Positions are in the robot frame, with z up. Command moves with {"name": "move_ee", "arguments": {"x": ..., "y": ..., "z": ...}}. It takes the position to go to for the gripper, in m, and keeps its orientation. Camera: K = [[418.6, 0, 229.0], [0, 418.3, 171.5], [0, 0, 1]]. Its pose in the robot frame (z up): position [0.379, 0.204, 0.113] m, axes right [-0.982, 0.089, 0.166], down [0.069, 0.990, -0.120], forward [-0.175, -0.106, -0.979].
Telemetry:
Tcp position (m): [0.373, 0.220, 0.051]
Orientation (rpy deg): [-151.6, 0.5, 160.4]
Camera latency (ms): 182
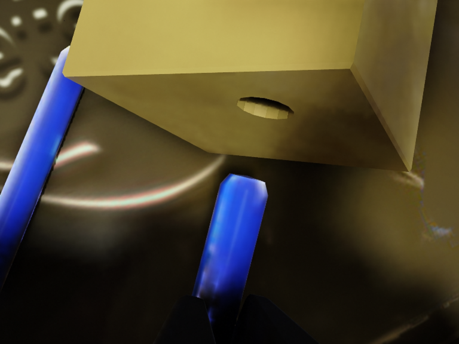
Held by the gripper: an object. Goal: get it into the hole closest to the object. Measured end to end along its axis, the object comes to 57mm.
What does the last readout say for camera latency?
182 ms
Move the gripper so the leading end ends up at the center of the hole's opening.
{"name": "move_ee", "arguments": {"x": 0.370, "y": 0.211, "z": 0.054}}
